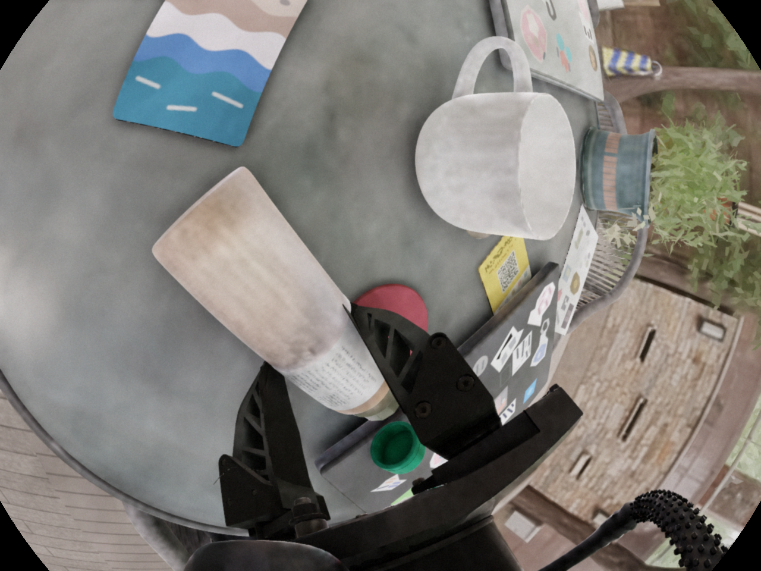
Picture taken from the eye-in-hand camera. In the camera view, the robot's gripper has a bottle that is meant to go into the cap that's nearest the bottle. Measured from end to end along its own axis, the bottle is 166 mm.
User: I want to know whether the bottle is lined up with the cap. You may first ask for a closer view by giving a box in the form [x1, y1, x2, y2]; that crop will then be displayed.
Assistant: [220, 270, 480, 530]
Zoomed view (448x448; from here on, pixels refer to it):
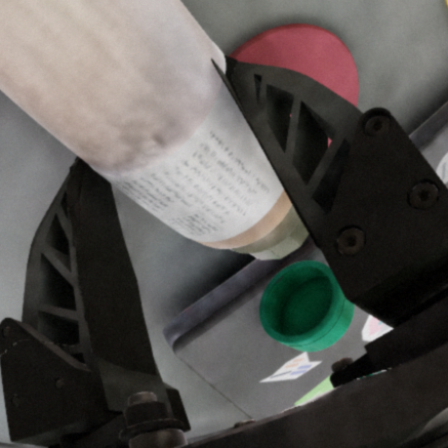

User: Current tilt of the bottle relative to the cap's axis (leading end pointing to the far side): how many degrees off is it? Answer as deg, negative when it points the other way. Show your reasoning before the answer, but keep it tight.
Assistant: If it were straight, the bottle would be seen about 45° from end-on
It's seen about 38° from end-on
Its back end leans 45 - 38 = 7° to the near side, so its leading end points to the far side
So: +7

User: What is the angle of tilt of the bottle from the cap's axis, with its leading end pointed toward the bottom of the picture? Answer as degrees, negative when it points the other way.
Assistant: -1

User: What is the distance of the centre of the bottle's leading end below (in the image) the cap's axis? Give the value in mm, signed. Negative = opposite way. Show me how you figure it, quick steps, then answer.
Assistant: Leading end at [275, 221], cap at [297, 300]
Gap along the axis ≈ 34.3 mm
Pushed straight in, it lands at [315, 256]
Its miss has a component of 45.8 px toward the top of the picture
Scale that way ≈ 2.22 px/mm
Offset = 45.8 / 2.22 = 20.6 mm
So: -20.6

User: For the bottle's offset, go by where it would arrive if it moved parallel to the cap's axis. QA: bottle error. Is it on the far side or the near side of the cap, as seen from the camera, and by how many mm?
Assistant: Far side, 8.5 mm

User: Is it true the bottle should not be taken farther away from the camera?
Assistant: Yes

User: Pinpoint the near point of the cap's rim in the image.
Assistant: [322, 320]

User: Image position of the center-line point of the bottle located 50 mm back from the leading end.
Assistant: [208, 160]

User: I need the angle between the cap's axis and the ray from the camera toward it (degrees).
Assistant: 38°
